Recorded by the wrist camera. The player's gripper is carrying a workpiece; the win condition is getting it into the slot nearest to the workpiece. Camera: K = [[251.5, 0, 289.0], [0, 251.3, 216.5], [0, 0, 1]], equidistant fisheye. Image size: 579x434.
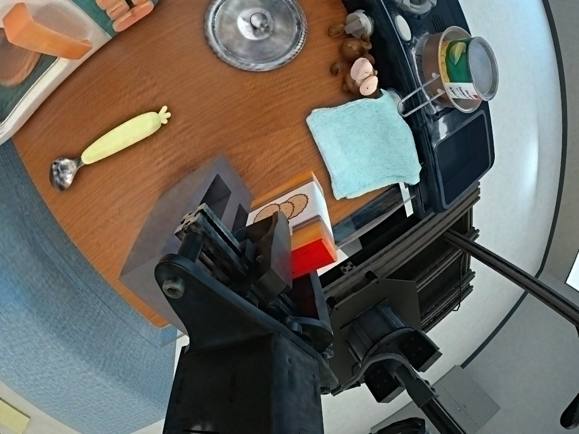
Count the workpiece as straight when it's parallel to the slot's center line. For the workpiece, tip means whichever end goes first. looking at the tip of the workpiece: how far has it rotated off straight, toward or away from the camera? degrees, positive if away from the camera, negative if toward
+2°
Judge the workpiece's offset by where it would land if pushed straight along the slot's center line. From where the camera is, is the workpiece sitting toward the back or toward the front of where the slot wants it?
front
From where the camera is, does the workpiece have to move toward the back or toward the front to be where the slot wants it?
back
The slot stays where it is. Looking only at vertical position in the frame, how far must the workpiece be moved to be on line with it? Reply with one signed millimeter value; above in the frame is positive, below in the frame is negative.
+3.2 mm
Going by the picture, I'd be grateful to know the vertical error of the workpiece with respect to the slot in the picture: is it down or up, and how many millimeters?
Down, 3.2 mm
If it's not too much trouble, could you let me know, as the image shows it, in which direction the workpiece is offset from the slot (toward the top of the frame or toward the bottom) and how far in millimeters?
Toward the bottom of the frame, 3.2 mm
